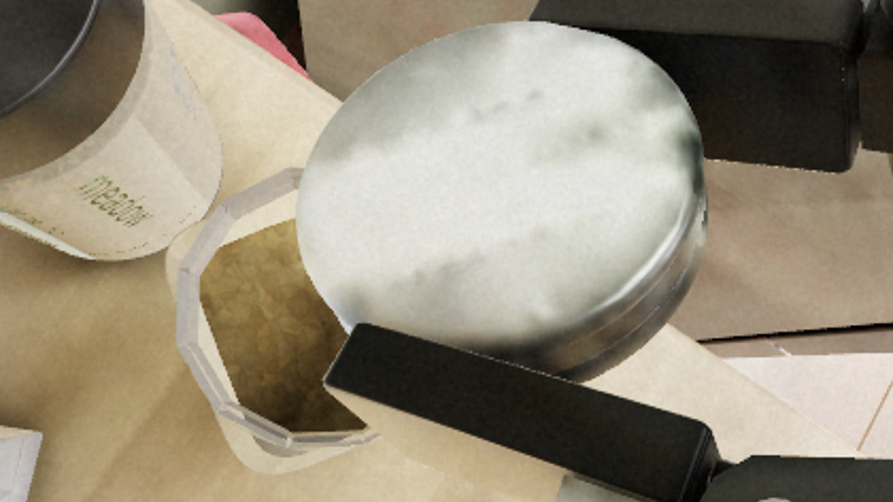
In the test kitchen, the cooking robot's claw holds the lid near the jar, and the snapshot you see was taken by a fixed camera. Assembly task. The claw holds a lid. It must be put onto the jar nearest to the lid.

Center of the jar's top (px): (327, 304)
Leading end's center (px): (513, 224)
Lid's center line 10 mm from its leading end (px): (494, 171)
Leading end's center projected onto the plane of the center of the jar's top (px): (484, 251)
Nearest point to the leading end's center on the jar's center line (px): (321, 287)
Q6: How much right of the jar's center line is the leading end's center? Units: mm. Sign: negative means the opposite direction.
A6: 21.1
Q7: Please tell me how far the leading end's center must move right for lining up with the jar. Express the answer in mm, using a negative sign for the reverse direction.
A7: -21.1
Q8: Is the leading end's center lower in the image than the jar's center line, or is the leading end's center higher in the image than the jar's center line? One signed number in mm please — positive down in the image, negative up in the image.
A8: -7.8
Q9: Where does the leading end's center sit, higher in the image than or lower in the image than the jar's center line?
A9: Higher
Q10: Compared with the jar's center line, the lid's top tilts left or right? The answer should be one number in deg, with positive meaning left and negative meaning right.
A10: 21.2
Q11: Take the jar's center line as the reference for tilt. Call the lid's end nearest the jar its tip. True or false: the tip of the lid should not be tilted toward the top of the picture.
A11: False
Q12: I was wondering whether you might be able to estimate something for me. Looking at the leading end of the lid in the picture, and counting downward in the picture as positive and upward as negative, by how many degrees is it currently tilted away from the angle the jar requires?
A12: +24.0°
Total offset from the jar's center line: 22.5 mm
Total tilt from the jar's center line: 32.9°
